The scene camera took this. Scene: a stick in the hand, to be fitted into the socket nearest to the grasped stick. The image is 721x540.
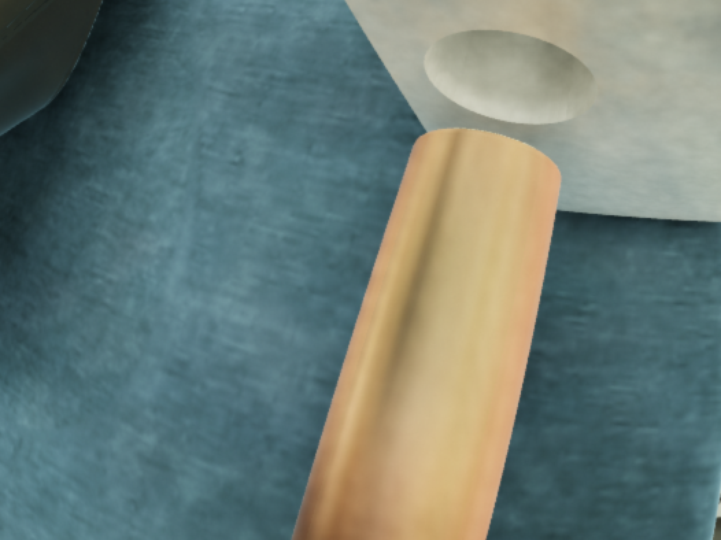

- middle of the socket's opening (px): (509,82)
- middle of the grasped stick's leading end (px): (487,163)
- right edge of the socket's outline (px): (595,101)
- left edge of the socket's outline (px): (423,63)
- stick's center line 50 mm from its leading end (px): (407,472)
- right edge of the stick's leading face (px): (560,179)
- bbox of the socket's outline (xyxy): [424, 29, 597, 123]
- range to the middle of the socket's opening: 8.2 cm
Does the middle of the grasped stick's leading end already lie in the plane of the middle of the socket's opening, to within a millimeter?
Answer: no
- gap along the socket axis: 7.2 mm
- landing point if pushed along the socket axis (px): (496,124)
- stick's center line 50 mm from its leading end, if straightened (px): (413,471)
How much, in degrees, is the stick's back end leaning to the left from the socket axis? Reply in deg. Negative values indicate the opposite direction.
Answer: 1
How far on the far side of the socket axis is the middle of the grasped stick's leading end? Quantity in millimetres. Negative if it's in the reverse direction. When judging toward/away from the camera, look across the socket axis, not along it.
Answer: 14.8
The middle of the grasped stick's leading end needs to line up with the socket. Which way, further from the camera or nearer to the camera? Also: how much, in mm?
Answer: nearer, 14.8 mm
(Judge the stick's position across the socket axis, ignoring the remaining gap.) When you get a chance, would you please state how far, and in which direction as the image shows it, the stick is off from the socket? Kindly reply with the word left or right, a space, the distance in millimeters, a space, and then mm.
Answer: left 0.6 mm
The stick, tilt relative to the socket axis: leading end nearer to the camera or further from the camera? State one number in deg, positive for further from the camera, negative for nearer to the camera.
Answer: 2
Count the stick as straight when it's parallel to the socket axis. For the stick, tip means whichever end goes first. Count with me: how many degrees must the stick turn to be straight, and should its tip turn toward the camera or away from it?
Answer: 2 degrees, toward the camera.
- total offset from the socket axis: 14.8 mm
